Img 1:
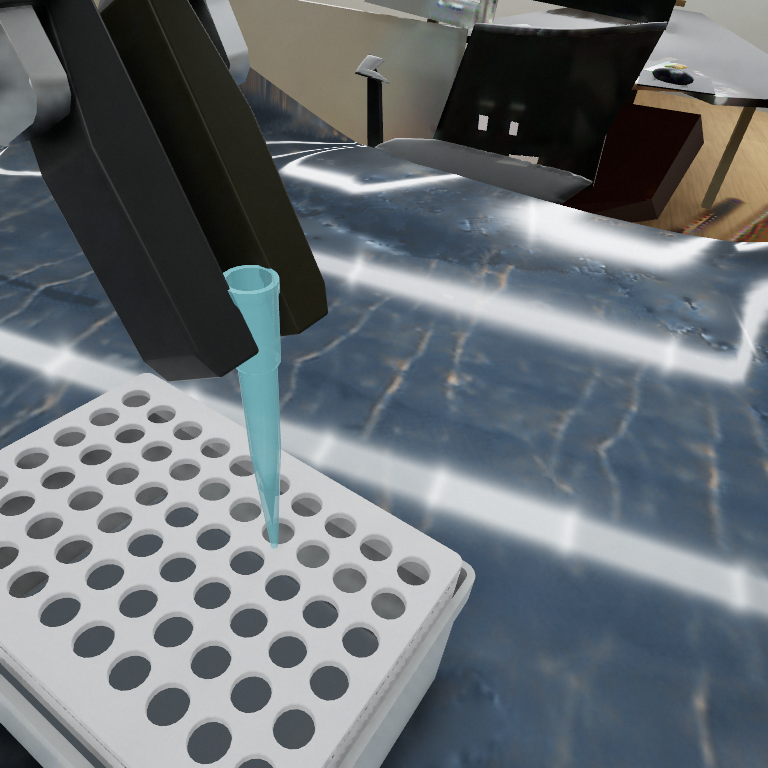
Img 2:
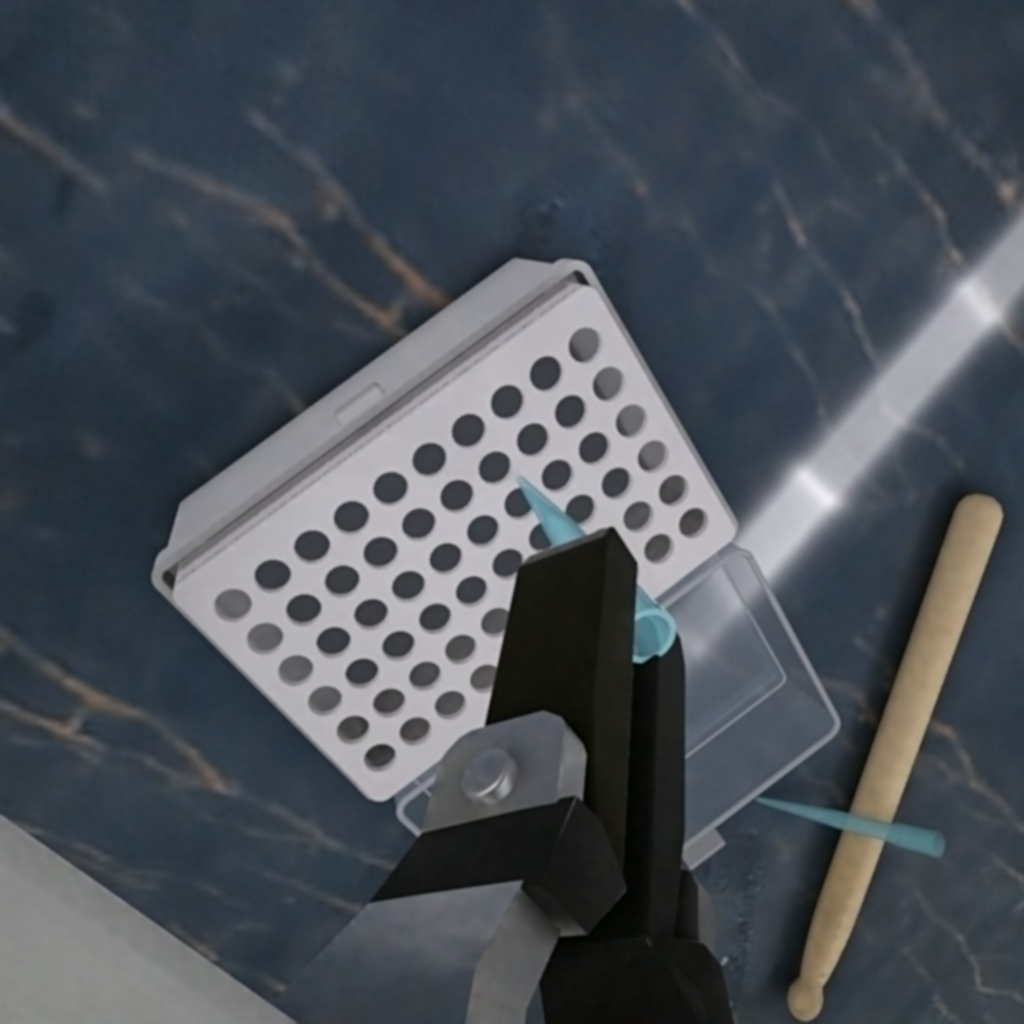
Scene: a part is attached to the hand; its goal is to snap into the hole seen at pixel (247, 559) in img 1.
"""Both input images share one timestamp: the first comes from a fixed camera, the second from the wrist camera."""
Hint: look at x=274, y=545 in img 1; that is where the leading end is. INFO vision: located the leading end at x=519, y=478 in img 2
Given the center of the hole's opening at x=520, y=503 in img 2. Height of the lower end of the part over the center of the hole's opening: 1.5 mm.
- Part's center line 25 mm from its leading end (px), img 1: x=267, y=470
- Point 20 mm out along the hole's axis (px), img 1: x=245, y=499
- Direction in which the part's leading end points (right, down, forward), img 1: [-0.06, 0.77, 0.63]
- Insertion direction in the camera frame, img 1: [-0.11, 0.79, 0.60]
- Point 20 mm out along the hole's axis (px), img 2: x=547, y=533
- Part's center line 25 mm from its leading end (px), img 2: x=555, y=522
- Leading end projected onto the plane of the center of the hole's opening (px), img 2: x=517, y=476
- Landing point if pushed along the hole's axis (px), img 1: x=274, y=549

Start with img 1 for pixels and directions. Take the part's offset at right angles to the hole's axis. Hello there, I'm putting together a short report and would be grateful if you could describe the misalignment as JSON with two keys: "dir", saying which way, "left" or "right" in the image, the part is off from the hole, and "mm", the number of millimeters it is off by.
{"dir": "right", "mm": 6.1}

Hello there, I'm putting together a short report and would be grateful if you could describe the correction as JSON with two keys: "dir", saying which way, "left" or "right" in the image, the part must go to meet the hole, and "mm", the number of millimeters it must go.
{"dir": "left", "mm": 6.1}

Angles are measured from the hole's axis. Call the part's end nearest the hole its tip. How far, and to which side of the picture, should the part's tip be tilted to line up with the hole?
3.5° to the left

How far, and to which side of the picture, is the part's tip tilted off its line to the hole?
3.5° to the right

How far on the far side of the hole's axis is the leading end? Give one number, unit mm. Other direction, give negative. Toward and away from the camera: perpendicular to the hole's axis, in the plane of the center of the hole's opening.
2.3

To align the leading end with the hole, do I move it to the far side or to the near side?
Near side

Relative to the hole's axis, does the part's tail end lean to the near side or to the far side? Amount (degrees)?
1.3° to the near side
